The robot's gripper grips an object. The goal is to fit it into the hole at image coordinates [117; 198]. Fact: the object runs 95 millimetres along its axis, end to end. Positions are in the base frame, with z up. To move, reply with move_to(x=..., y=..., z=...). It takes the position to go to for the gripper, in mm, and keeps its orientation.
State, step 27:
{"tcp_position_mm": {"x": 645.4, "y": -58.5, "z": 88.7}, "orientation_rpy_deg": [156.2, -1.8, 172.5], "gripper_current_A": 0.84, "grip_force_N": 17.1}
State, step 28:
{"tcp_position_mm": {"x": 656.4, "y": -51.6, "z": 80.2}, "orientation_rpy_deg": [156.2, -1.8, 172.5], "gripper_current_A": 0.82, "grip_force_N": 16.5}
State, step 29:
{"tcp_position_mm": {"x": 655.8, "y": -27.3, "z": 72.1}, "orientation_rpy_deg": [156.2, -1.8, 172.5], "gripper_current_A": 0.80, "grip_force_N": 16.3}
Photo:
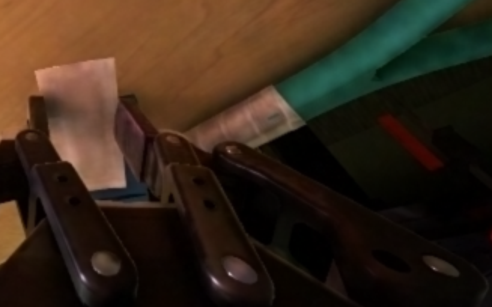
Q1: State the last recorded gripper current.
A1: 0.80 A
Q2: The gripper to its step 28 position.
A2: move_to(x=656.4, y=-51.6, z=80.2)
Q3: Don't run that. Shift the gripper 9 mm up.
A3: move_to(x=655.8, y=-27.3, z=81.1)
